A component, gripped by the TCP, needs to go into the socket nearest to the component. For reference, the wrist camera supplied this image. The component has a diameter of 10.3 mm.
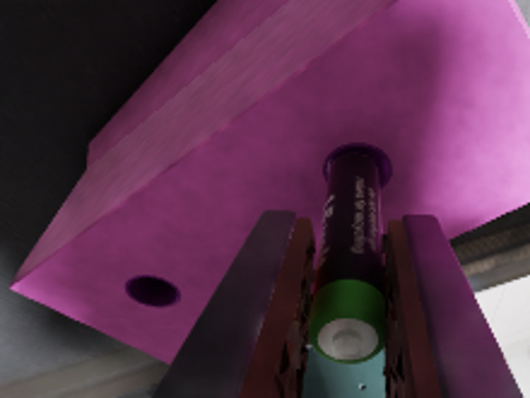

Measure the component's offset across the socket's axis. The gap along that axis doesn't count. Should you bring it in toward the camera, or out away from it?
Out away from it

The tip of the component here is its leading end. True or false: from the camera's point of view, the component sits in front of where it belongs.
True

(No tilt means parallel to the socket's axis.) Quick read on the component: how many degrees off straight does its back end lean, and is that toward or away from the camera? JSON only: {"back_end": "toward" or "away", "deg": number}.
{"back_end": "toward", "deg": 11}

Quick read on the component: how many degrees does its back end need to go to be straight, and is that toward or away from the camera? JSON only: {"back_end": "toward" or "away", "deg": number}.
{"back_end": "away", "deg": 11}

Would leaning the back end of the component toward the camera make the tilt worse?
Yes

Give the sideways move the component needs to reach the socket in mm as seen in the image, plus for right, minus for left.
+0.9 mm
